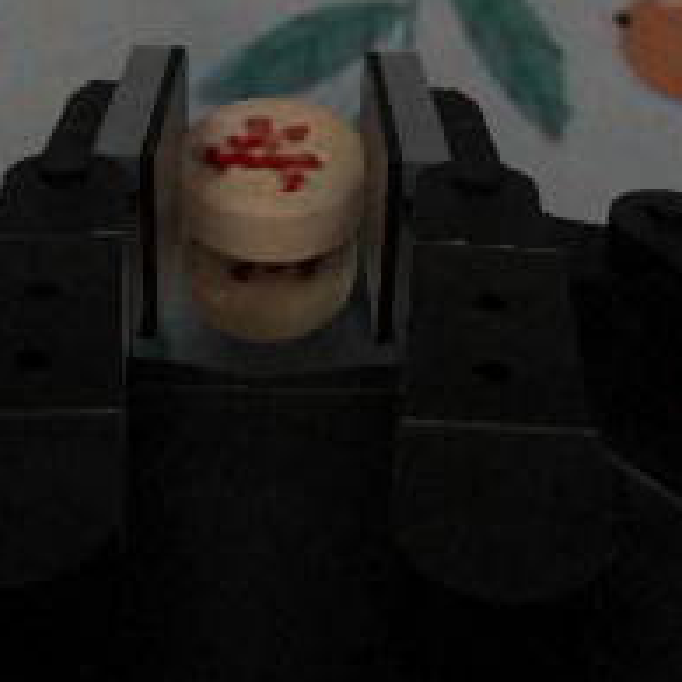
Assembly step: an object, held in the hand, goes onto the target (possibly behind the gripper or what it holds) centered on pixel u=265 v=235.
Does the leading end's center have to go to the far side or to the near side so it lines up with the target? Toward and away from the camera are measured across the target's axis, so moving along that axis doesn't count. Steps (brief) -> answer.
Leading end at (271, 206), target at (265, 235)
Gap along the axis ≈ 10.0 mm
Pushed straight on, it lands at (278, 247)
Its miss has a component of 14.1 px to the near side
Scale that way ≈ 6.01 px/mm
Offset = 14.1 / 6.01 = 2.3 mm
Final answer: Far side
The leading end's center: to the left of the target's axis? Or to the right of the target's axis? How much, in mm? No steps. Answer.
Right, 1.4 mm
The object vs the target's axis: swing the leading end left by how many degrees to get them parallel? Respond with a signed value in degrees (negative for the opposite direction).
-8
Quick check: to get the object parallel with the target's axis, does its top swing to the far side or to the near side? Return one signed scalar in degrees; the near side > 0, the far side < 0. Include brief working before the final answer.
Leading end at (271, 206)
10 mm back along its center line: (272, 144)
If it were straight, that would be at (264, 160)
The difference has a component of 16.6 px to the far side
At about 6.31 px/mm, that's 16.6 / 6.31 = 2.6 mm
Its top leans asin(2.6 / 10) = 15° that way, so its leading end points to the near side
Final answer: 15
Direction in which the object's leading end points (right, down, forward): [0.01, 0.83, 0.56]
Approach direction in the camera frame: [0.12, 0.63, 0.76]
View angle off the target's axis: 34°
